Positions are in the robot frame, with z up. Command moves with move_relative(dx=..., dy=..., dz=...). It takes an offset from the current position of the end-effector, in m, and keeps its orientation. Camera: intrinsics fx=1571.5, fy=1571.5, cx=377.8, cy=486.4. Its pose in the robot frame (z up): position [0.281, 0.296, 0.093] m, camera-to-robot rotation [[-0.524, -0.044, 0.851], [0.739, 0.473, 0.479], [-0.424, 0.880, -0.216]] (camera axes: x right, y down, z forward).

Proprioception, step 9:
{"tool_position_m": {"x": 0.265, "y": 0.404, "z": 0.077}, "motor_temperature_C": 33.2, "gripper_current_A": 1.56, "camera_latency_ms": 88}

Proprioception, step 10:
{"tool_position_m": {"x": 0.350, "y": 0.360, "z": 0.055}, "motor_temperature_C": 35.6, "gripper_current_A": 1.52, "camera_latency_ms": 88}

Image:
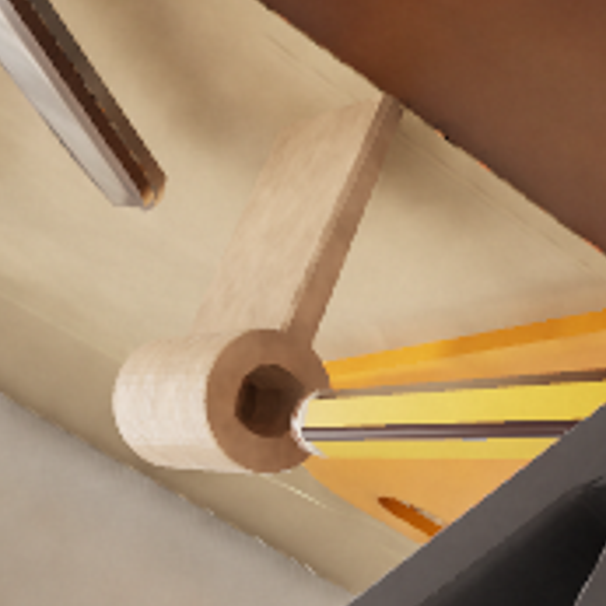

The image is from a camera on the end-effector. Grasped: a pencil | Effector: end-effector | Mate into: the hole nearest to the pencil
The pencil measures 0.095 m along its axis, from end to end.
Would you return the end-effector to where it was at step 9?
move_relative(dx=-0.085, dy=0.044, dz=0.022)
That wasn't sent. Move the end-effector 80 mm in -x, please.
move_relative(dx=-0.080, dy=0.000, dz=0.000)
